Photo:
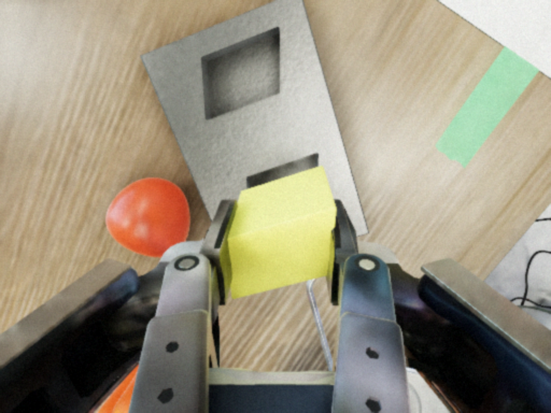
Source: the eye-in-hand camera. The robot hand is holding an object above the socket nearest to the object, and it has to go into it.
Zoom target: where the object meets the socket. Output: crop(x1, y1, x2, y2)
crop(200, 130, 400, 330)
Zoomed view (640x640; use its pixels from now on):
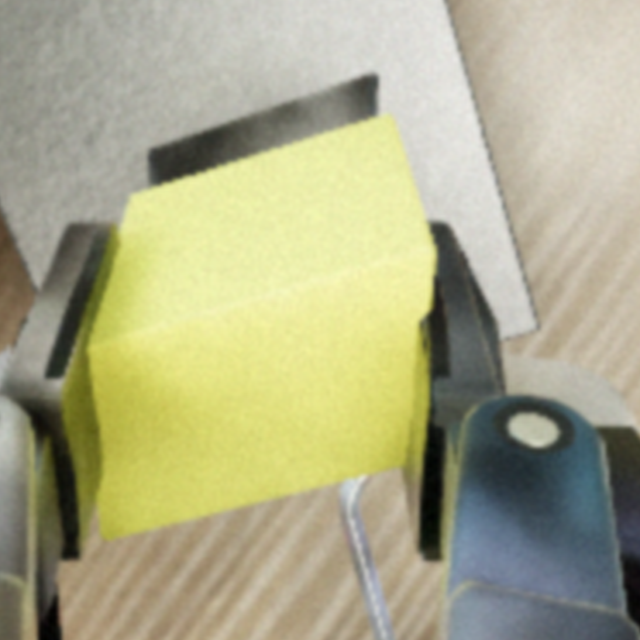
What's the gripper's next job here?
Tilt the object's rear end 11.1° up in the image, pivoting on its leading end. Then push it straight in.
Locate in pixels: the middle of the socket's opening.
[261, 198]
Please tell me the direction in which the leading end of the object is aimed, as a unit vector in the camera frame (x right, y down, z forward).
[0.03, -0.46, 0.89]
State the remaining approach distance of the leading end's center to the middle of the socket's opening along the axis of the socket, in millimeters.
Unclear when looking along the axis: roughly 17 to 35 mm. A look from the side would settle it.
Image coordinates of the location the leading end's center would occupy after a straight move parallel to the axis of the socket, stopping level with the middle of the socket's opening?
[259, 200]
